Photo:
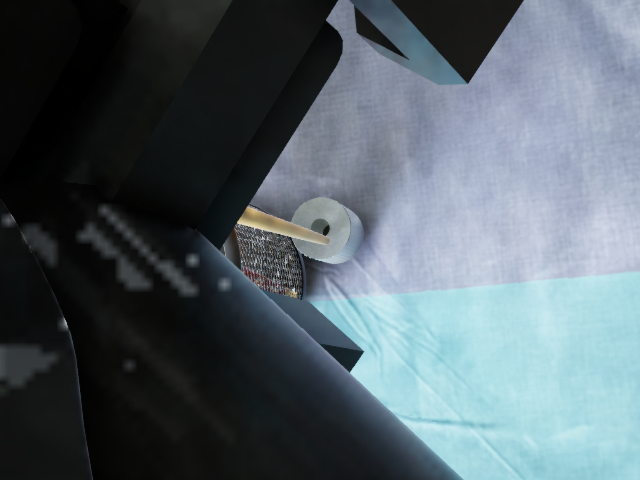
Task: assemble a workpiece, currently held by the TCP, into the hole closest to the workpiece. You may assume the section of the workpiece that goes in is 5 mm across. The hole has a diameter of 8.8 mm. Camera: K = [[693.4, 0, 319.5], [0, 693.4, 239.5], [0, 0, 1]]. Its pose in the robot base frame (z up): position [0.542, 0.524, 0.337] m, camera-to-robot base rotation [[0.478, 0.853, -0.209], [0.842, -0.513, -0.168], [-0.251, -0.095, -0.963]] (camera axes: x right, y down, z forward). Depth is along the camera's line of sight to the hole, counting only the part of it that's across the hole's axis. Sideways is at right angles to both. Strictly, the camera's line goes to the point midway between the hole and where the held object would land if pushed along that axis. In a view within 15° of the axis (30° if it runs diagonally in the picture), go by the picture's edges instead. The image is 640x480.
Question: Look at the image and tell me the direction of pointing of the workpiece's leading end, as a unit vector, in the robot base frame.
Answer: [0.13, 0.14, -0.98]

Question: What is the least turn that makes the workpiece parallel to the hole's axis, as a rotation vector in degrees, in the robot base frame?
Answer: [-8, 8, 0]

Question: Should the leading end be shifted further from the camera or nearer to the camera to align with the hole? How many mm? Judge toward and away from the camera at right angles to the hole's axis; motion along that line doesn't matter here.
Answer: 6.4 mm further

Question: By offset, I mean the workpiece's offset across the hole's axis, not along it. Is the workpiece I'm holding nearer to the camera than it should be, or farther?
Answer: It's nearer than it should be.

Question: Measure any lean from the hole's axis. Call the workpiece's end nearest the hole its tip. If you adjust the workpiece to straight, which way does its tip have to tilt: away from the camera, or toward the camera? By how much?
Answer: Away from the camera, 11 degrees

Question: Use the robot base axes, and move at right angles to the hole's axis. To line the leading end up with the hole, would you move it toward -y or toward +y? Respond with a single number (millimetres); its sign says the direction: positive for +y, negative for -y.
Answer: -0.5

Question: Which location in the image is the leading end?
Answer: (326, 240)

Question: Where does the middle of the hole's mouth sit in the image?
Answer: (320, 228)

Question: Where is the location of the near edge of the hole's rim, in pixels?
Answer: (328, 231)

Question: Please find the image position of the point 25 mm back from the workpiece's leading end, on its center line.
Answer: (301, 233)

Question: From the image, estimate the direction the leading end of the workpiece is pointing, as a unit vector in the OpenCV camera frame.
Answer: [0.43, 0.13, 0.89]

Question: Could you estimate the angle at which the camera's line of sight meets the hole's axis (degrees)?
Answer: 16

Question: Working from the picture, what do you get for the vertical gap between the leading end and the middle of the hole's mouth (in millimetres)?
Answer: 4.9

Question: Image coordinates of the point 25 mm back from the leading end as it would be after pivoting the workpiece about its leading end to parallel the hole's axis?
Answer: (311, 235)

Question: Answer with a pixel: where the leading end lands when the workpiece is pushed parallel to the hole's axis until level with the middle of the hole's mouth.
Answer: (329, 242)
